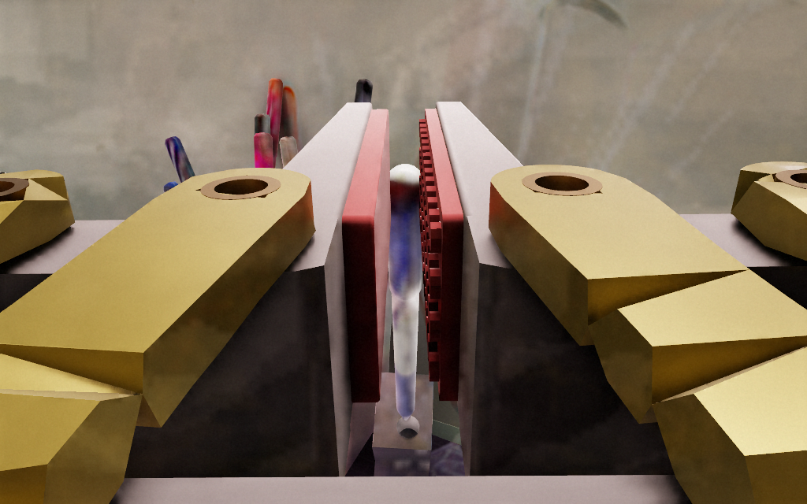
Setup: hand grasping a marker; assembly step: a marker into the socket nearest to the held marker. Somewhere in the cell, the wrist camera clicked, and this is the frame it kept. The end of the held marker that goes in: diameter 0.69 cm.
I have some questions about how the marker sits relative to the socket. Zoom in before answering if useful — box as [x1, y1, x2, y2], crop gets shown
[360, 370, 460, 470]
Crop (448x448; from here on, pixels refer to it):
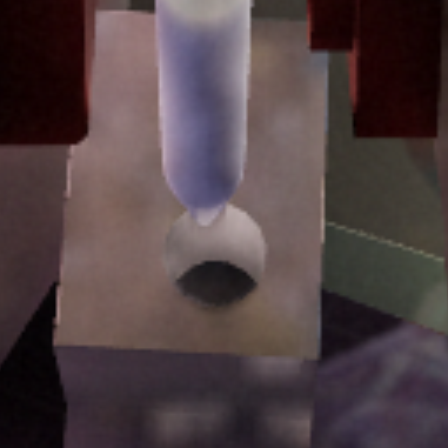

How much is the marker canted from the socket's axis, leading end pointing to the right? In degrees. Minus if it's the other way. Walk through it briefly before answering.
Leading end at [204, 216]
50 mm back along its center line: [203, 14]
If it were straight, that would be at [198, 24]
The difference has a component of 5.0 px to the right
At about 13.59 px/mm, that's 5.0 / 13.59 = 0.4 mm
Its tail end leans asin(0.4 / 50) = 0° that way
Answer: 0

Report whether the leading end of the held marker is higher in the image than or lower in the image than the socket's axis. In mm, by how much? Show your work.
Leading end at [204, 216], socket at [214, 254]
Gap along the axis ≈ 30.7 mm
Pushed straight in, it lands at [206, 303]
Its miss has a component of 49.6 px toward the bottom of the picture
Scale that way ≈ 10.13 px/mm
Offset = 49.6 / 10.13 = 4.9 mm
Answer: lower, 4.9 mm

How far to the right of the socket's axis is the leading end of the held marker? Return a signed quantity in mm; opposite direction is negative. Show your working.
Leading end at [204, 216], socket at [214, 254]
Gap along the axis ≈ 30.7 mm
Pushed straight in, it lands at [206, 303]
Its miss has a component of 8.2 px to the left
Scale that way ≈ 10.01 px/mm
Offset = 8.2 / 10.01 = 0.8 mm
Answer: -0.8
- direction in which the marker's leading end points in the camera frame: [0.00, 0.54, 0.84]
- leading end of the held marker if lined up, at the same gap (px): [213, 162]
